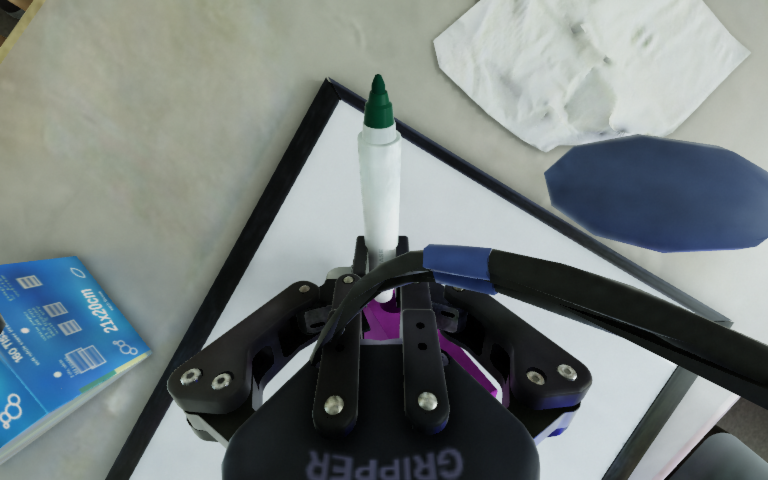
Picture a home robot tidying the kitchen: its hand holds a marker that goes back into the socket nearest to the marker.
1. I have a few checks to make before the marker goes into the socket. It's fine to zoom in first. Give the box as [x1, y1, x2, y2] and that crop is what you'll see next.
[280, 200, 450, 370]
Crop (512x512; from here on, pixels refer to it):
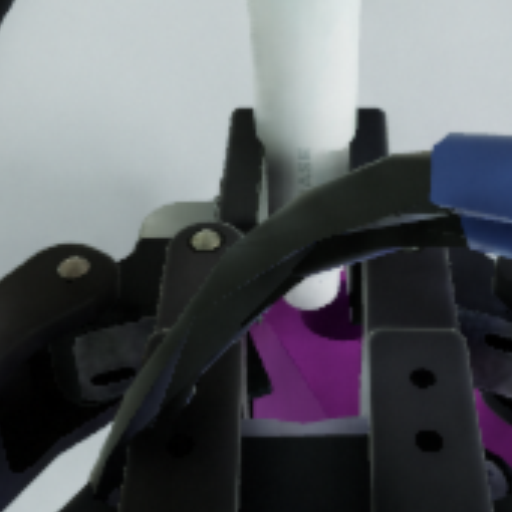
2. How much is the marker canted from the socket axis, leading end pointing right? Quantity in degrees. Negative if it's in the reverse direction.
-0.1
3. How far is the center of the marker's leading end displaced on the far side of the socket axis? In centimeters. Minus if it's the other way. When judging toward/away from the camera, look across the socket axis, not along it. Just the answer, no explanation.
0.41
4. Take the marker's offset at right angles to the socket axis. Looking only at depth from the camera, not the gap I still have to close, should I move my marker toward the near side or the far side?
Toward the near side.
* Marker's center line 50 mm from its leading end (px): x=305, y=131
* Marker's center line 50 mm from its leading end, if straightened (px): x=306, y=85
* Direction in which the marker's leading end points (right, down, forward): [0.01, 0.69, 0.72]
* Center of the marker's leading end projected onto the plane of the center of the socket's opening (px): x=308, y=297
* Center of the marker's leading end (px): x=308, y=285
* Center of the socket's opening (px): x=342, y=309
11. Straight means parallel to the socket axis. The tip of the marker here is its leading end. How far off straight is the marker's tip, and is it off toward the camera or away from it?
16.2°, away from the camera
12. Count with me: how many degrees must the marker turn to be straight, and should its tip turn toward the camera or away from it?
16.2 degrees, toward the camera.
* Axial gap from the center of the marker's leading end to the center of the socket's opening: 0.32 cm
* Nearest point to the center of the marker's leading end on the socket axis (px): x=343, y=298
